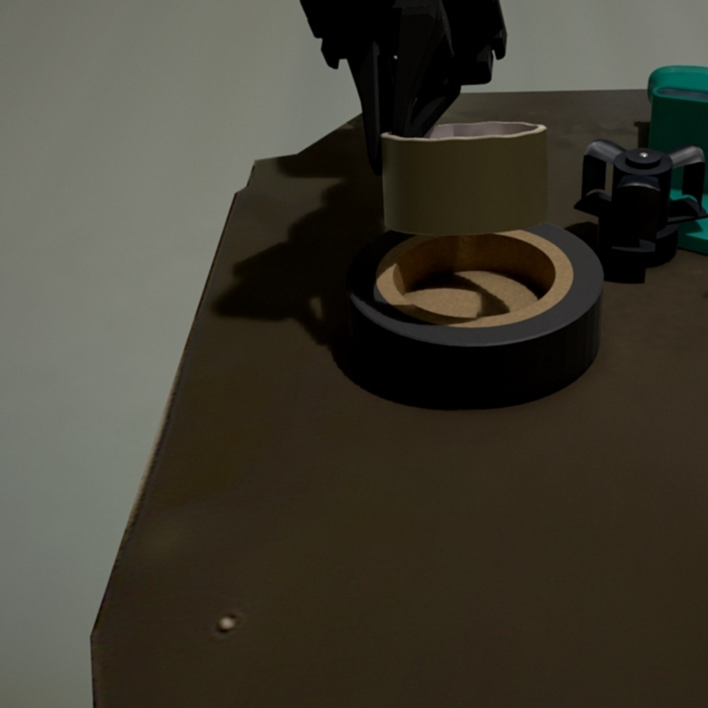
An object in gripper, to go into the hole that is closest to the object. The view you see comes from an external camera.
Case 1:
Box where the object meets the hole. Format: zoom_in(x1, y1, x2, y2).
zoom_in(280, 80, 610, 410)
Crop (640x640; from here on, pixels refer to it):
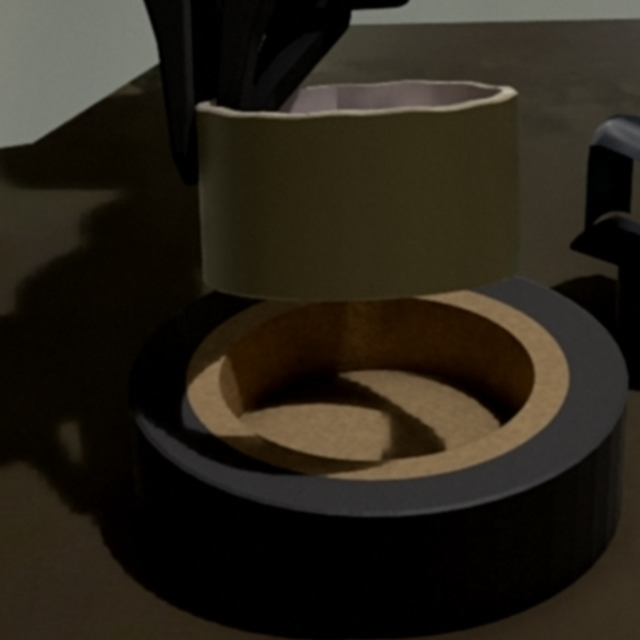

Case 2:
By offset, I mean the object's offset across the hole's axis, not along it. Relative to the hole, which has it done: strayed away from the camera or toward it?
toward

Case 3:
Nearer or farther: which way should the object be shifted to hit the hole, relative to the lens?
Farther
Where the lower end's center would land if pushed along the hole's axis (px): (362, 395)

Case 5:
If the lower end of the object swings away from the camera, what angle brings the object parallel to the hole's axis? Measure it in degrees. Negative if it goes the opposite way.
20

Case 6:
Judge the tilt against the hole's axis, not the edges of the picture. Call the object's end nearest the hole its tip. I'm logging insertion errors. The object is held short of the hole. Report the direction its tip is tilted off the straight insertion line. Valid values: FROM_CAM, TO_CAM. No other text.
TO_CAM
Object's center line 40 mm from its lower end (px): (356, 124)
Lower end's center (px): (361, 274)
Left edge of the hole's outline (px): (218, 376)
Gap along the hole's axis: 38.1 mm
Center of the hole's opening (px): (376, 374)
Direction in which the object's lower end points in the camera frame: [0.05, 0.97, 0.25]
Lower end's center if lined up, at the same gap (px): (374, 253)

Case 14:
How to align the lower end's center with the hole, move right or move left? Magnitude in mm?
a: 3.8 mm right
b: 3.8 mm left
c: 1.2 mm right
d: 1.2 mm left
a

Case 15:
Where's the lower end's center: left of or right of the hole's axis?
Left
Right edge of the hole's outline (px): (535, 371)
